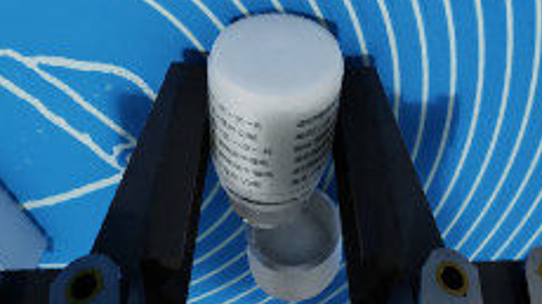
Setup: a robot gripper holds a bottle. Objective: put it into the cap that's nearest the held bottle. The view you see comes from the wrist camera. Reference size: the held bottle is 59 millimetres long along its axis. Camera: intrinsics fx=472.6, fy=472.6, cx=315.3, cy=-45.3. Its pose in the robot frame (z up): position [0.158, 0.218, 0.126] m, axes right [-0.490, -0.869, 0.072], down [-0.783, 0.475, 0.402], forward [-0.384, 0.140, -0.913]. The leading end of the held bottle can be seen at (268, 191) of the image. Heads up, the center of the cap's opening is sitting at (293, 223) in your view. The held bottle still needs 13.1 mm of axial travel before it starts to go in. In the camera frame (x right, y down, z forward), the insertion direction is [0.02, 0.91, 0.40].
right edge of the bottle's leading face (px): (307, 188)
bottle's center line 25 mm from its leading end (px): (272, 136)
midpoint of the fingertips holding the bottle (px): (273, 94)
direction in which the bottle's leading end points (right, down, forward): [-0.09, 0.88, 0.46]
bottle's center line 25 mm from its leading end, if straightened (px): (263, 132)
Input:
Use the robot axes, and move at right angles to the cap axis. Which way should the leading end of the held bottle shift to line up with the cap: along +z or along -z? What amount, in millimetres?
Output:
2.3 mm +z
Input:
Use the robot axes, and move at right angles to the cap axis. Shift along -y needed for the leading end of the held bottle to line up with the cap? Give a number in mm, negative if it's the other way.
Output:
6.6
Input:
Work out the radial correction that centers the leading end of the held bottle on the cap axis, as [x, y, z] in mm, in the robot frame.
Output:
[-3.5, -6.6, 2.3]
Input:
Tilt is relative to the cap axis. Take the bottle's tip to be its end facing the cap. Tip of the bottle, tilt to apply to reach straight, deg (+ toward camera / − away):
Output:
4.7°
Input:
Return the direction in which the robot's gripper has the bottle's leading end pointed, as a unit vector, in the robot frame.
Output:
[-0.83, 0.56, -0.08]
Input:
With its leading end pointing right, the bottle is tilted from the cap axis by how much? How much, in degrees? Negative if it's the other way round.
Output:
-5.4
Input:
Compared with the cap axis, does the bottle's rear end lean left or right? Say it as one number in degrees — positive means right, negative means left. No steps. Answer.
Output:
5.4
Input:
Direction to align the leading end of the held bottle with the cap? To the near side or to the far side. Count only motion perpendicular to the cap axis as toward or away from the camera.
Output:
near side
